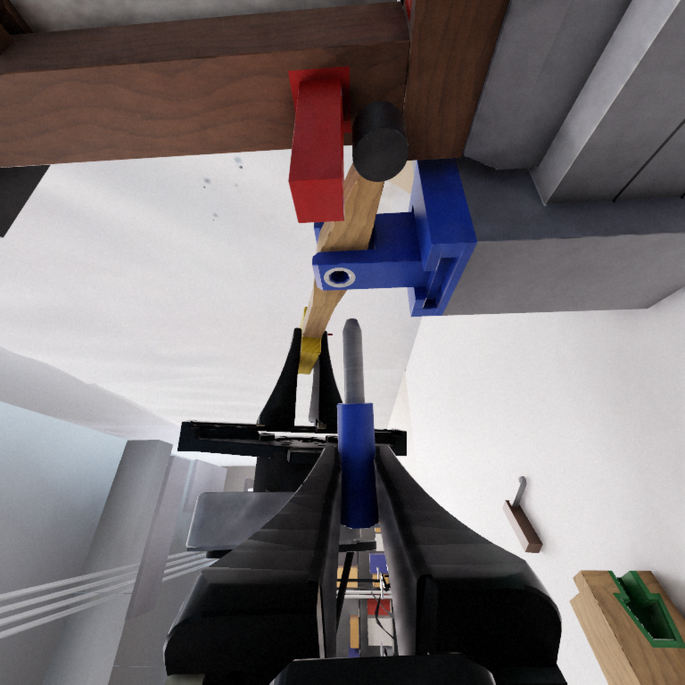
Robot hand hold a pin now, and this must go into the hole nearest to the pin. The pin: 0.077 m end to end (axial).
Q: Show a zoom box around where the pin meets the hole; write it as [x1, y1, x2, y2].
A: [260, 180, 480, 400]
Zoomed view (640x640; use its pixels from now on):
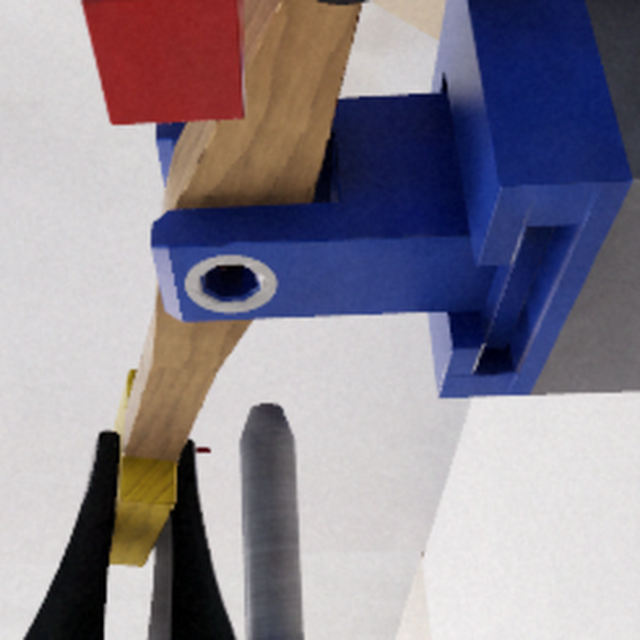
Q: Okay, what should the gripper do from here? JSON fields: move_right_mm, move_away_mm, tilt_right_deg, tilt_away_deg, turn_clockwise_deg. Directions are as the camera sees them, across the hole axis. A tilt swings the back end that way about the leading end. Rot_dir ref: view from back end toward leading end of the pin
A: {"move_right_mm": -4.9, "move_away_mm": 6.4, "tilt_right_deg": 0, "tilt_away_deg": -15, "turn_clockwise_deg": 0}
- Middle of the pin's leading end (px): (266, 406)
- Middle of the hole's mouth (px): (230, 284)
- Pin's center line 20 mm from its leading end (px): (271, 546)
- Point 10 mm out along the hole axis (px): (231, 336)
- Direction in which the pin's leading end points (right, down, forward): [-0.03, -0.98, 0.17]
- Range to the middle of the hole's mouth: 14.3 cm
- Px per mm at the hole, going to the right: 6.1
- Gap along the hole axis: 26.5 mm
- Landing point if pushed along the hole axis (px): (260, 258)
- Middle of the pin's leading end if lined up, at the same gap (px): (233, 428)
